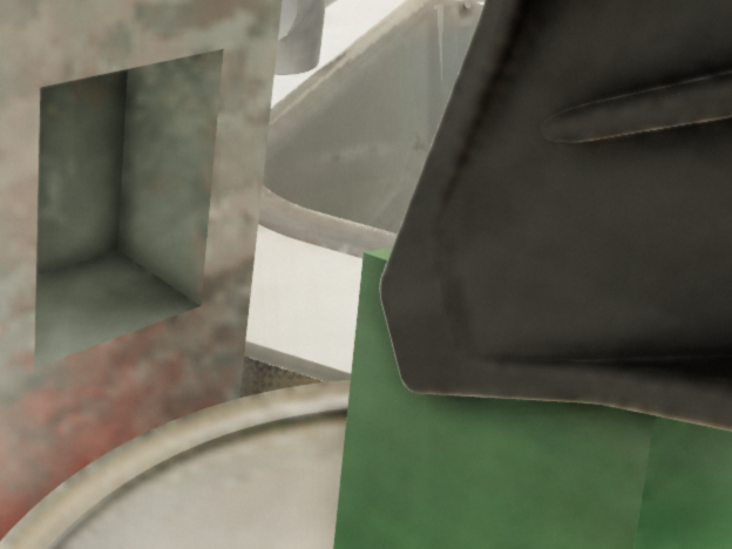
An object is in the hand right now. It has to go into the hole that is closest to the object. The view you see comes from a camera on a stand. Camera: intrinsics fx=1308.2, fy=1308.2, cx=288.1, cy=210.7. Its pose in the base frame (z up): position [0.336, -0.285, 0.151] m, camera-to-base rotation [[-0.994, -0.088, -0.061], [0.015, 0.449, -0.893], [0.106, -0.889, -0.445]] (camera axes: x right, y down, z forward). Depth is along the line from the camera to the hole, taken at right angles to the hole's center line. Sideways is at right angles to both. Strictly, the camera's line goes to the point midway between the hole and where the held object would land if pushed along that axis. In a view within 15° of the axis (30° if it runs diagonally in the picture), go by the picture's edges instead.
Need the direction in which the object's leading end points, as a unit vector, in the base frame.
[0.65, -0.74, -0.18]
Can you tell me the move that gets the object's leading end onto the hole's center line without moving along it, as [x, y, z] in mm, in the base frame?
[0.2, 0.2, -0.1]
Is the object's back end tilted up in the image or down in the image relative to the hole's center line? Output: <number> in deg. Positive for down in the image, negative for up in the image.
-7
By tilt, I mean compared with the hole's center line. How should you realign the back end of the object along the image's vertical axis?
Tilt it down
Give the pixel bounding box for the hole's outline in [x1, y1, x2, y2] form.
[34, 48, 223, 368]
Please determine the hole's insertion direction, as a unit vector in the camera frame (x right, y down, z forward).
[-0.68, -0.39, 0.62]
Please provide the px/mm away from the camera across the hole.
4.8
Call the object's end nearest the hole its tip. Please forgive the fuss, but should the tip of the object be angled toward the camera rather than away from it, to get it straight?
Yes
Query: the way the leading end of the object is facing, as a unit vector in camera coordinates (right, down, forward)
[-0.68, -0.23, 0.70]
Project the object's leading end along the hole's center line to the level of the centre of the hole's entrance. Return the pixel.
(130, 207)
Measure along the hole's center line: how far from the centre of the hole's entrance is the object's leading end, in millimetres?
57 mm
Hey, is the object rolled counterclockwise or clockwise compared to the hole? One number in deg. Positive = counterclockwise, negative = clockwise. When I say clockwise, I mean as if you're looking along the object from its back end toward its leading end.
-8
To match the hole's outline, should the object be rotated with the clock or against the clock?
against
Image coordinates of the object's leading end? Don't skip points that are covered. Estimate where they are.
(425, 396)
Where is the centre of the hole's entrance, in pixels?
(129, 208)
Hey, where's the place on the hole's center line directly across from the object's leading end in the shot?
(423, 397)
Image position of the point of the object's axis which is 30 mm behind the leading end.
(646, 493)
